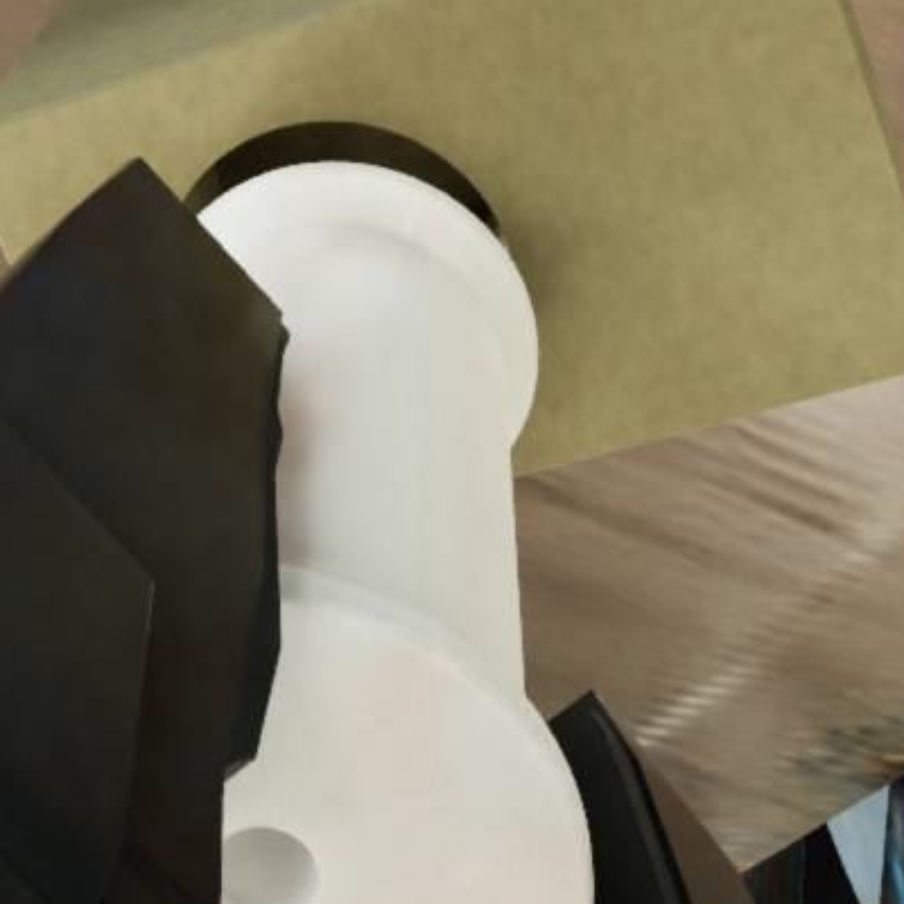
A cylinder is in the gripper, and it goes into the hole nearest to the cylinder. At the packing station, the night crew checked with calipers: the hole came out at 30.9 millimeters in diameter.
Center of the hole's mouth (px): (336, 286)
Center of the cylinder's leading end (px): (341, 340)
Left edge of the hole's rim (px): (164, 257)
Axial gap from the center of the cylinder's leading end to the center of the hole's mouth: 13.8 mm
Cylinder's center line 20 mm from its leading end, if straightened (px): (320, 493)
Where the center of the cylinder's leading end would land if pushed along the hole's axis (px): (352, 260)
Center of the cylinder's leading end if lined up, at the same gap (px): (323, 369)

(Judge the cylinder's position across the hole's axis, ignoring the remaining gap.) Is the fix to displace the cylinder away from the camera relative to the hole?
Yes

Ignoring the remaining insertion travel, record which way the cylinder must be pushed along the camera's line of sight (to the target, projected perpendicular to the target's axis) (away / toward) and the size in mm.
Away, 2.8 mm
